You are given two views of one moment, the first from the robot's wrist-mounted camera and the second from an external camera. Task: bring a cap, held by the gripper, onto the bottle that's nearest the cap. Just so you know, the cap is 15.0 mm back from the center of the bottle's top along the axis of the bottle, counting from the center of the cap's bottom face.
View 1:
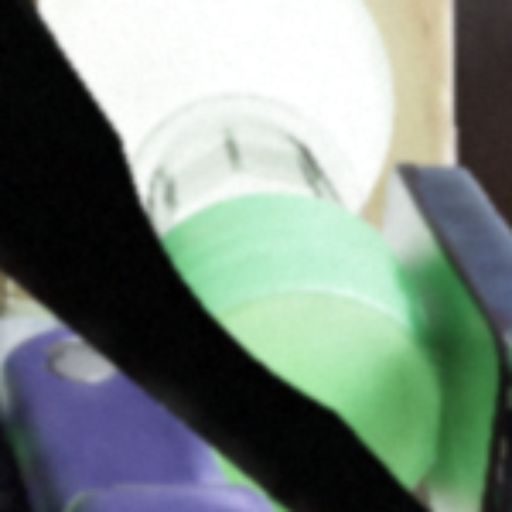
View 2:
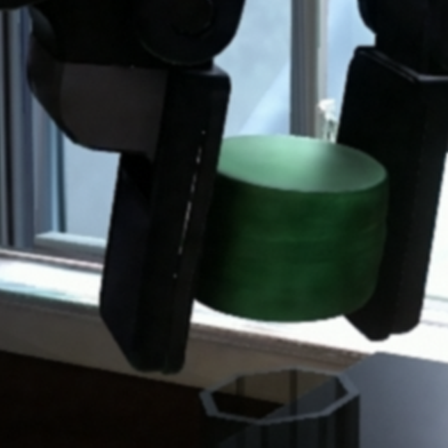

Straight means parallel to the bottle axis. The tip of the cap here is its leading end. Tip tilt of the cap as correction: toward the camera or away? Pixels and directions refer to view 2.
As correction, the tip should be tilted 8° toward the camera.

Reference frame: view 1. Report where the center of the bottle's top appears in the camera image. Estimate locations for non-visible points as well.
[254, 264]

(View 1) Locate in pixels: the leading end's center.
[264, 314]

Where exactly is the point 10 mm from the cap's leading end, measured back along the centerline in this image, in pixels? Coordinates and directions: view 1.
[282, 371]

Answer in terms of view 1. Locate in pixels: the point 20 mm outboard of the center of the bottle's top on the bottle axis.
[275, 334]

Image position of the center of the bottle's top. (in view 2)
[279, 393]

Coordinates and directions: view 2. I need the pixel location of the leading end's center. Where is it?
[277, 285]

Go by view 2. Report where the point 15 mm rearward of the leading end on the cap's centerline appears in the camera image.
[291, 179]

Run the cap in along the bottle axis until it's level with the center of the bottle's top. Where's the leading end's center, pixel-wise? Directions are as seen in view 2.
[276, 393]

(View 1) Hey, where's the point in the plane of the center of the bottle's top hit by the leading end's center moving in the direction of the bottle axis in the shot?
[249, 263]
